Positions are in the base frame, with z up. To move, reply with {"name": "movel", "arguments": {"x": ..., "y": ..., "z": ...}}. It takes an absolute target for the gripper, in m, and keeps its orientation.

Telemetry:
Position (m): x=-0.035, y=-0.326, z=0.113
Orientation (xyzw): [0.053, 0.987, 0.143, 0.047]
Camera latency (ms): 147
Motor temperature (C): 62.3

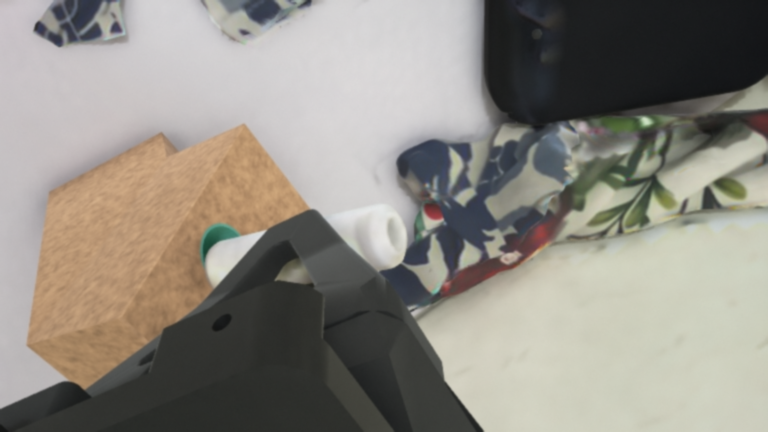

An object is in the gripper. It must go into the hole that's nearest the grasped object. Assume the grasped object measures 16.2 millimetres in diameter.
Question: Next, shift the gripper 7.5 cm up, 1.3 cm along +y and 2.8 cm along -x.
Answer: {"name": "movel", "arguments": {"x": -0.063, "y": -0.313, "z": 0.188}}
